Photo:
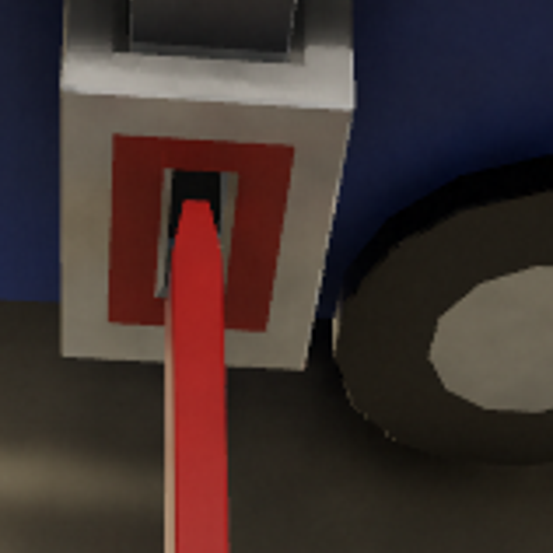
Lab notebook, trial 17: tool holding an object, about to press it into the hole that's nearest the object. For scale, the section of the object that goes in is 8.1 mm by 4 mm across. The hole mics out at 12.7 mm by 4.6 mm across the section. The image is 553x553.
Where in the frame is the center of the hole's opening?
[195, 238]
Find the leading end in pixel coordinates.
[193, 220]
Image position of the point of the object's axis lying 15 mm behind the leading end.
[193, 401]
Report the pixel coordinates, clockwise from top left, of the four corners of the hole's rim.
[170, 174], [233, 178], [218, 296], [159, 292]
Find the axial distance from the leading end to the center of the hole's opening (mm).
3
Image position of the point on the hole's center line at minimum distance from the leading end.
[194, 269]
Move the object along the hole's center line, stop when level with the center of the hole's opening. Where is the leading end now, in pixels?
[194, 188]
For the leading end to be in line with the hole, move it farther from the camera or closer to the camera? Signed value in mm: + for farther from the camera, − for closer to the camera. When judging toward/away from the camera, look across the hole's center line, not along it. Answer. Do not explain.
5
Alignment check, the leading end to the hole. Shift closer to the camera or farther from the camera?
Farther
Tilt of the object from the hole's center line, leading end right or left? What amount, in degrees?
1° left
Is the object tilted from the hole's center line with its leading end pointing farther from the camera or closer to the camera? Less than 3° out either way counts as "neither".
Closer
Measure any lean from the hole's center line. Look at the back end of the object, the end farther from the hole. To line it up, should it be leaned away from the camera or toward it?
Toward it
